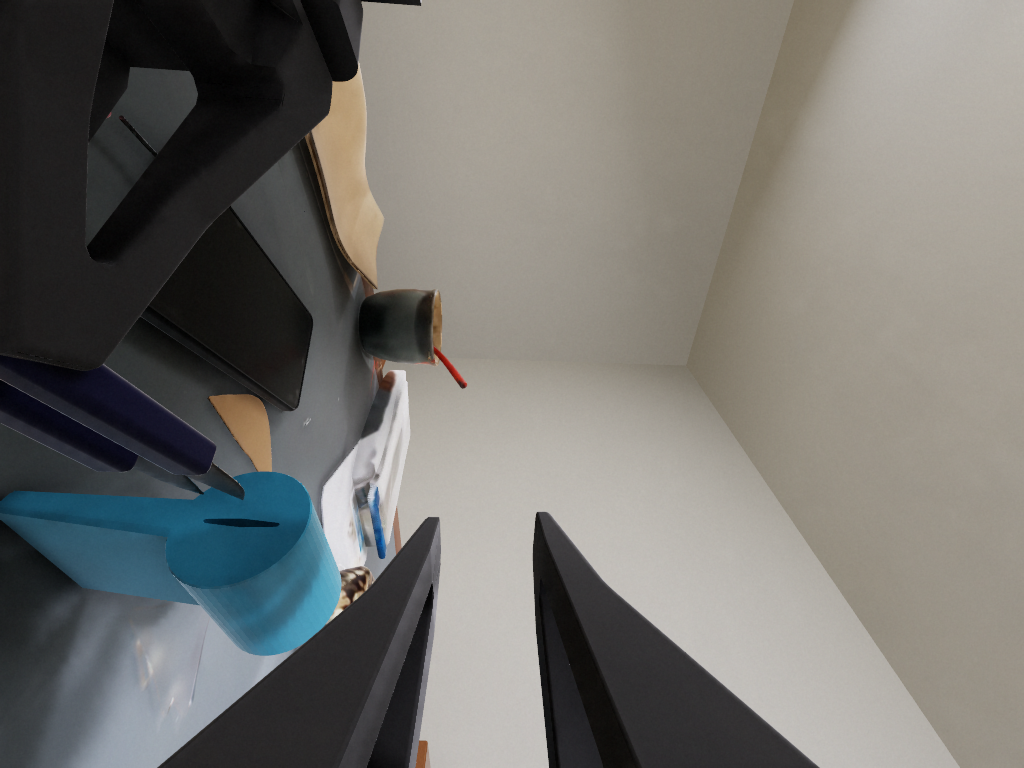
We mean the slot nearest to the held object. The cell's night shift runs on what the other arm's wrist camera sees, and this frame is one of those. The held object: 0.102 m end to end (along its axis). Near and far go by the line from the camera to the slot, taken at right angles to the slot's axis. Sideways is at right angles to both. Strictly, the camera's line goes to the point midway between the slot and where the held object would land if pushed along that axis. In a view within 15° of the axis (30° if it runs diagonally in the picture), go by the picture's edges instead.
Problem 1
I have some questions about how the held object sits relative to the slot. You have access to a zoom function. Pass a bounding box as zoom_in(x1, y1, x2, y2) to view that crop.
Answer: zoom_in(0, 180, 370, 550)
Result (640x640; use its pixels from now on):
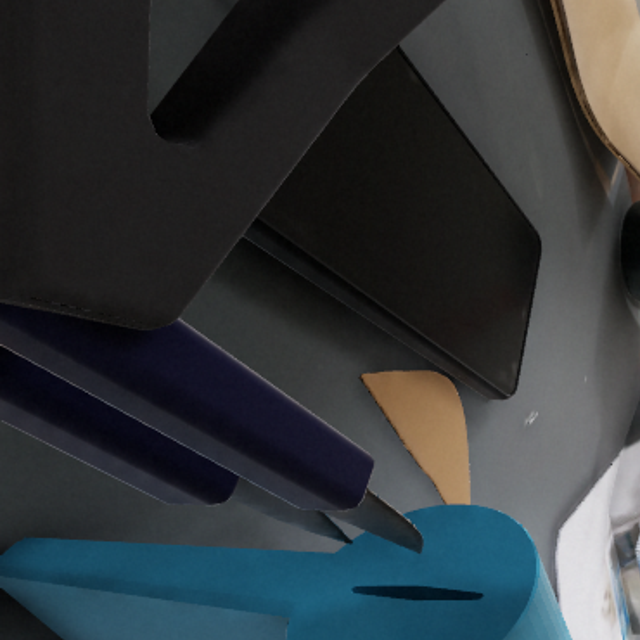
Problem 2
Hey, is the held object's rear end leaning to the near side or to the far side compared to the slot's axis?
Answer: Near side
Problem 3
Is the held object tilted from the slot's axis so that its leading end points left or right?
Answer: Right
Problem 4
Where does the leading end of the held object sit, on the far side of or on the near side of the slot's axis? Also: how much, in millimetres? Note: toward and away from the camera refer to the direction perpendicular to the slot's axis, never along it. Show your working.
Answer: Leading end at [387, 547], slot at [417, 593]
Gap along the axis ≈ 14.3 mm
Pushed straight in, it lands at [416, 596]
Its miss has a component of 2.5 px to the near side
Scale that way ≈ 4.33 px/mm
Offset = 2.5 / 4.33 = 0.6 mm
Answer: Near side, 0.6 mm
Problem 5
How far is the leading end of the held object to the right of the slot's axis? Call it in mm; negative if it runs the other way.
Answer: -0.4
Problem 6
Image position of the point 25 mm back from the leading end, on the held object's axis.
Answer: [305, 498]
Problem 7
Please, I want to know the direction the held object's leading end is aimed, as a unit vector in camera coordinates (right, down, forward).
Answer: [-0.10, 0.48, 0.87]
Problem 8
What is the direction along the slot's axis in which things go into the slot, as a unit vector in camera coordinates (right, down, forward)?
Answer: [-0.05, 0.76, 0.65]
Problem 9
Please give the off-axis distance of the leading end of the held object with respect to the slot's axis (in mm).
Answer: 0.7 mm
